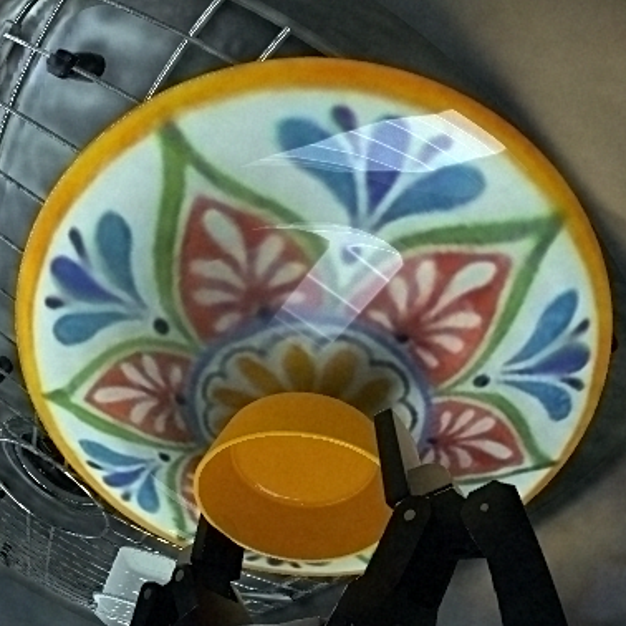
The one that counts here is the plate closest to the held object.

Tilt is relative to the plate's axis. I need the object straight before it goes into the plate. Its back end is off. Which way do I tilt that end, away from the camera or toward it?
Away from the camera.
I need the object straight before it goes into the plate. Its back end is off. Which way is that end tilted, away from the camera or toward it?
Toward the camera.
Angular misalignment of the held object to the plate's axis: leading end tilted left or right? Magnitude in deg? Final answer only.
right, 2°
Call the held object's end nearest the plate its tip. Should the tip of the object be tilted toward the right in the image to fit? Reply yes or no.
no
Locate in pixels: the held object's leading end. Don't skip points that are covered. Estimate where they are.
[304, 455]
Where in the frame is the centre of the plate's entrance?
[304, 449]
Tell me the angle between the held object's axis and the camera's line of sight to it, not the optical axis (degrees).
45°
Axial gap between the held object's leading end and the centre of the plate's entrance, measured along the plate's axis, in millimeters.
4 mm
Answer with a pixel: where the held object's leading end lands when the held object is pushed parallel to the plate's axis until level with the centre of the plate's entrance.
[304, 449]
